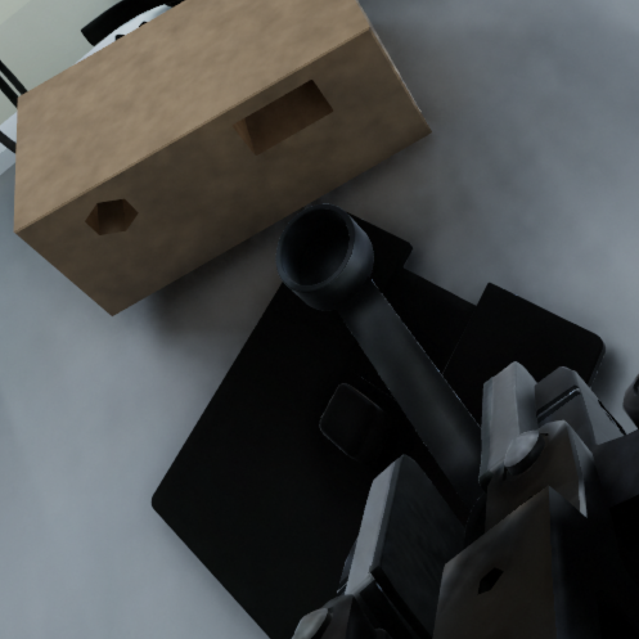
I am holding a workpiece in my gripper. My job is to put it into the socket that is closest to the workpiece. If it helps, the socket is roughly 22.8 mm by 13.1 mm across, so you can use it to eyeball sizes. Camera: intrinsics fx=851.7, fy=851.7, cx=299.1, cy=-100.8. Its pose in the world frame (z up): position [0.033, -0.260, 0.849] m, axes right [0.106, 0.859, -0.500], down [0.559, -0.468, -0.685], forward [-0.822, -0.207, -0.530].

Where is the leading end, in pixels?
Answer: (303, 226)
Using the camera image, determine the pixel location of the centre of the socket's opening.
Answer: (283, 118)
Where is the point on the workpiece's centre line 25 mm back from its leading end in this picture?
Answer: (363, 310)
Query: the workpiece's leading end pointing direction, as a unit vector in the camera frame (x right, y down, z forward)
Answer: [-0.45, -0.32, 0.83]
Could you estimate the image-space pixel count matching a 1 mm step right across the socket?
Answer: 4.1
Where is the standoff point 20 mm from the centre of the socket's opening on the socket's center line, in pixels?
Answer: (305, 178)
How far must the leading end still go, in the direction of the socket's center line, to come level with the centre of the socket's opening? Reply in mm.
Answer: 31.6 mm
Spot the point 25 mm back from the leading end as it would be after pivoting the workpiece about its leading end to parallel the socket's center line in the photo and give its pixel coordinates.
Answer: (338, 330)
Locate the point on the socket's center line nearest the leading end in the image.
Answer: (319, 218)
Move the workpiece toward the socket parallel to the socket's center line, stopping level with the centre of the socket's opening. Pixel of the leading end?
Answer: (269, 125)
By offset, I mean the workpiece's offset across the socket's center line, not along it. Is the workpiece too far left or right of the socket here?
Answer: left
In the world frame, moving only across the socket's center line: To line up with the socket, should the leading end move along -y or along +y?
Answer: +y
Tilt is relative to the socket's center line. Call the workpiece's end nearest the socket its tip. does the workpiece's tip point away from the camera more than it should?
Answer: yes
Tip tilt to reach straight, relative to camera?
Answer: 4° toward the camera.
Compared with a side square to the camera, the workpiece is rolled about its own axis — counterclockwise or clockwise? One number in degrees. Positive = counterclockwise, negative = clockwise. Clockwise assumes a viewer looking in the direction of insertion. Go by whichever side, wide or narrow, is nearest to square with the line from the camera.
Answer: 6
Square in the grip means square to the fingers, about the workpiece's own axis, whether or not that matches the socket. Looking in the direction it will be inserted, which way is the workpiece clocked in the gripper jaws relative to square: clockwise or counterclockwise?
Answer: Clockwise
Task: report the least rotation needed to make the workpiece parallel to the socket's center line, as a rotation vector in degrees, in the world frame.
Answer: [0, 0, -14]
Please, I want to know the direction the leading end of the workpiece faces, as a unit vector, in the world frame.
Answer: [-0.91, -0.41, 0.00]
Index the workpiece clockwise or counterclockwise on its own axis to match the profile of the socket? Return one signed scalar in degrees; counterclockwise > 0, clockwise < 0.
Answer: -4
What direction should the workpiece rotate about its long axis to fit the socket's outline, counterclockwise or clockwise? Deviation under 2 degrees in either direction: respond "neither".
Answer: clockwise
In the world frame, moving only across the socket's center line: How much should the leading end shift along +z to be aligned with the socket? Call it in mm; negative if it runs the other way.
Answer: -0.6
